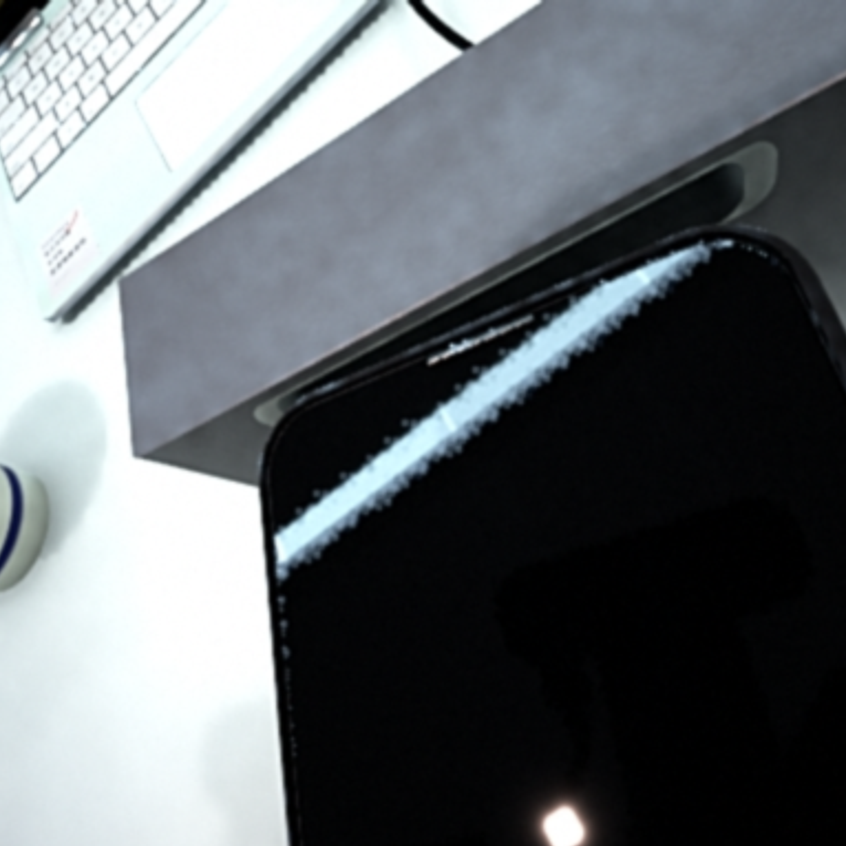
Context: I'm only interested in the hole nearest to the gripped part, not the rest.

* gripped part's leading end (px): (485, 329)
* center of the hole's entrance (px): (491, 313)
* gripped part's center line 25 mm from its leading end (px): (526, 491)
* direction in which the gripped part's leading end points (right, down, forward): [-0.21, -0.91, 0.37]
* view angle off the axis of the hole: 58°

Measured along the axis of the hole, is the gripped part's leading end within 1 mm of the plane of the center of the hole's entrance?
no
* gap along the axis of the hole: 7.8 mm
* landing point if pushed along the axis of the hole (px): (470, 286)
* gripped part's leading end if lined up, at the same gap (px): (506, 353)
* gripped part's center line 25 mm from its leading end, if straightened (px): (541, 487)

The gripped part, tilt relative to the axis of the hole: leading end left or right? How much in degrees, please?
4° right

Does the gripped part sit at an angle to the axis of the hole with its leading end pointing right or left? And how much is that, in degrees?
4° right

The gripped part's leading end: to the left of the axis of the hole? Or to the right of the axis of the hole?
left

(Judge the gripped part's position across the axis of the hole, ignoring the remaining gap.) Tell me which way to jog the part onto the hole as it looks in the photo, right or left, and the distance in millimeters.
Right, 1.7 millimeters

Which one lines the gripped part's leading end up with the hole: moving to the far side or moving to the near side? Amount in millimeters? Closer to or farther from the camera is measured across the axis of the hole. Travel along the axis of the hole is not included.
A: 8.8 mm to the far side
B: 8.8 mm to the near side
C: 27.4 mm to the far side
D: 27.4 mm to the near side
A

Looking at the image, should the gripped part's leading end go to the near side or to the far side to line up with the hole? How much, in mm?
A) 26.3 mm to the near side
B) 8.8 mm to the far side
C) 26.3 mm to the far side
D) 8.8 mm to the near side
B
